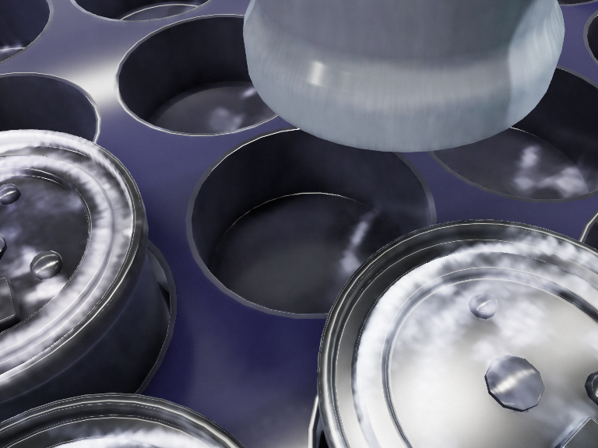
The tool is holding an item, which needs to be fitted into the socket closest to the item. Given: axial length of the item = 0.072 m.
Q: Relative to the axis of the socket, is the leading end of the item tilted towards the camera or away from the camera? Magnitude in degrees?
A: towards, 3°
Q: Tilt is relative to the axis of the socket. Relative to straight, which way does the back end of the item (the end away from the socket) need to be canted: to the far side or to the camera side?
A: Camera side
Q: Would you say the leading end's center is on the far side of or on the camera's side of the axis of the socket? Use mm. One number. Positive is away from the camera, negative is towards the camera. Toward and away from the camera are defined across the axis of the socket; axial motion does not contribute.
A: 7.9
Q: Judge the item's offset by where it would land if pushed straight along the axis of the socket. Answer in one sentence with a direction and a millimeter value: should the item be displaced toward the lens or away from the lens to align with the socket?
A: It should be displaced 7.9 mm toward the lens.
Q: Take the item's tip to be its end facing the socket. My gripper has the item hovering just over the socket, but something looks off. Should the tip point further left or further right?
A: Further left.
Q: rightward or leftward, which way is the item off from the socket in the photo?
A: rightward
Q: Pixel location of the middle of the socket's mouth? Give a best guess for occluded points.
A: (310, 208)
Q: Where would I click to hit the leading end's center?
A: (394, 57)
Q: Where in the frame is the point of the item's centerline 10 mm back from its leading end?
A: (398, 17)
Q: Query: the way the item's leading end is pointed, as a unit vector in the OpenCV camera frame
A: [0.05, 0.66, 0.75]
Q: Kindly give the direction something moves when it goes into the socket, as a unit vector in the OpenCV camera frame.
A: [0.02, 0.61, 0.79]
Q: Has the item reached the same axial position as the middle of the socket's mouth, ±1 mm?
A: no
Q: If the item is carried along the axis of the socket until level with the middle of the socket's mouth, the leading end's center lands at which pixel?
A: (375, 193)
